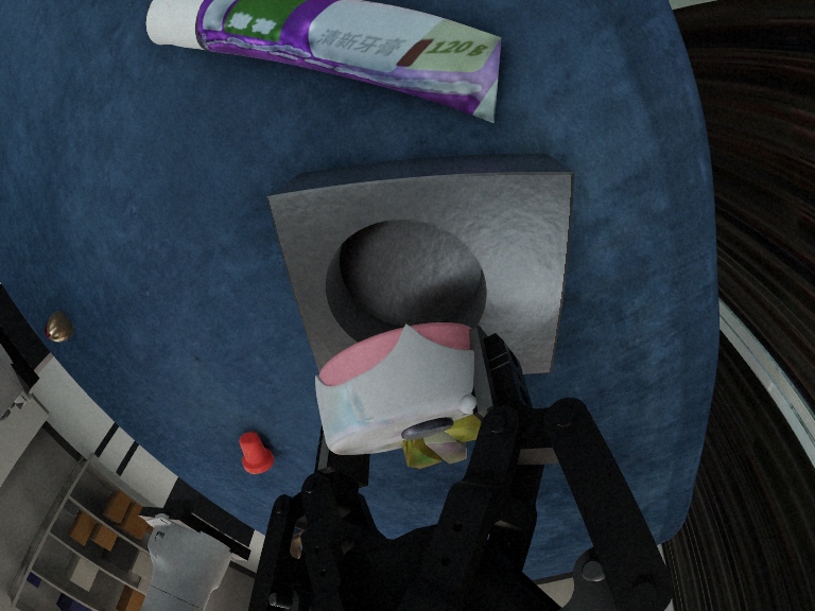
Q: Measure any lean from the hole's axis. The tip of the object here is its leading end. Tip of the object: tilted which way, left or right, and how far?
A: 23° to the left
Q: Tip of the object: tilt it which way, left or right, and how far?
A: 23° to the right
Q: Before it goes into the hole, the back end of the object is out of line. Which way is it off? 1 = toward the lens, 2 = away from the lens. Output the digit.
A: 2
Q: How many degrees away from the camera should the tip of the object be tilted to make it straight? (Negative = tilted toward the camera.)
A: 25°
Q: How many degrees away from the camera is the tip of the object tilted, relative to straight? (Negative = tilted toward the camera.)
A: -25°
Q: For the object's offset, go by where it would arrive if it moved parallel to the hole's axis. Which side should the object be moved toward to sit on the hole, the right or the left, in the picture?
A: left
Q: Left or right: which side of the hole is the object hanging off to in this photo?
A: right
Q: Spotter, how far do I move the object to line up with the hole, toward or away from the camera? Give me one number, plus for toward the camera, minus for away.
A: +15 mm
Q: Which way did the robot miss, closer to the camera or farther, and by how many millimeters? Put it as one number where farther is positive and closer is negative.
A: +15 mm
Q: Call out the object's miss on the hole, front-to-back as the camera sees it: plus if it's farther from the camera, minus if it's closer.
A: +15 mm
